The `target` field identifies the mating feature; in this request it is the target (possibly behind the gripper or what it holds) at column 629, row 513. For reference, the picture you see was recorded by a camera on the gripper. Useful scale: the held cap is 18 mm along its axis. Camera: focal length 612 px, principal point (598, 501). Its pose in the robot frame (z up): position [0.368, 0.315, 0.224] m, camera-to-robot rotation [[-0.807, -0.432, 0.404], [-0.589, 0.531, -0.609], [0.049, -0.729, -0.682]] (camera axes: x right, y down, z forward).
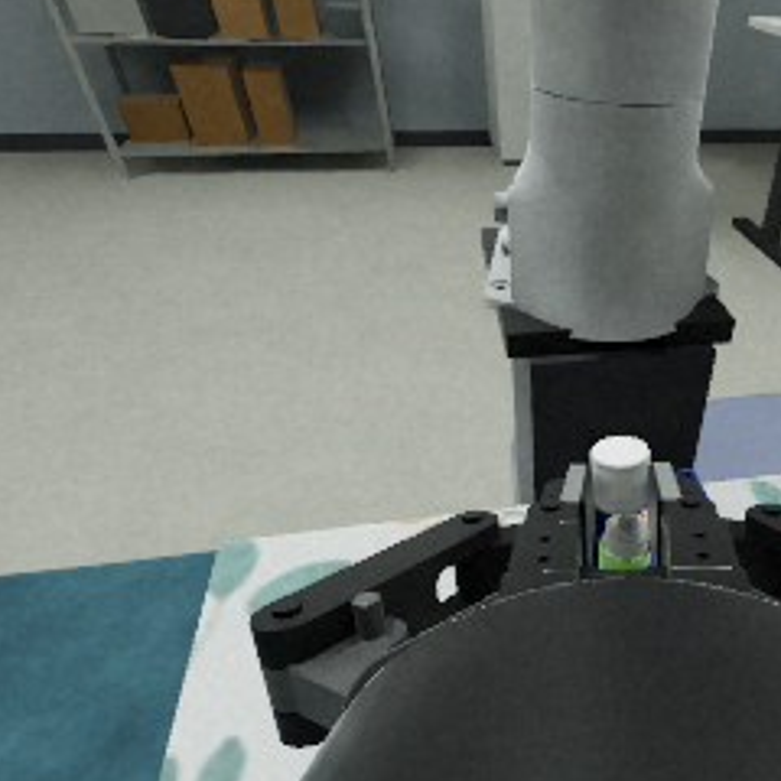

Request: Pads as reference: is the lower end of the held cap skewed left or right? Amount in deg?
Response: left, 0.2°
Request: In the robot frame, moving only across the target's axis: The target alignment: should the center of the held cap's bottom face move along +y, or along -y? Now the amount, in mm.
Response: -y, 3.5 mm
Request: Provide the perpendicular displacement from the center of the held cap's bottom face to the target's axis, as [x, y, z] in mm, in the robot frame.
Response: [-1.8, -3.5, 0.0]
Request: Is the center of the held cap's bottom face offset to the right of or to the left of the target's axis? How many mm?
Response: left, 3.3 mm
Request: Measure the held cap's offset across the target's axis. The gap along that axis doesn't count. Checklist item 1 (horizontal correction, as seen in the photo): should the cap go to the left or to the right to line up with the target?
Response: Right
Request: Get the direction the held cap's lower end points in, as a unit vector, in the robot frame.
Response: [-0.15, 0.06, -0.99]
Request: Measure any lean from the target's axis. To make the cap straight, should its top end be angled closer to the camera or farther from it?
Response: It should be angled closer to the camera.
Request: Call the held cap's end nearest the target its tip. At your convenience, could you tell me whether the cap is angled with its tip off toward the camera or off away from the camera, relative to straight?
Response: Toward
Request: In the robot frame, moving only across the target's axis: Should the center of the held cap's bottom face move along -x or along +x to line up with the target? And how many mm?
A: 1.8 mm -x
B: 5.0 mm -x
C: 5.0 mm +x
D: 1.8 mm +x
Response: A
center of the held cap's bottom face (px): (620, 499)
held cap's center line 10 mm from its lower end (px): (620, 473)
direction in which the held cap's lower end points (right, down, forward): [0.04, 0.82, 0.57]
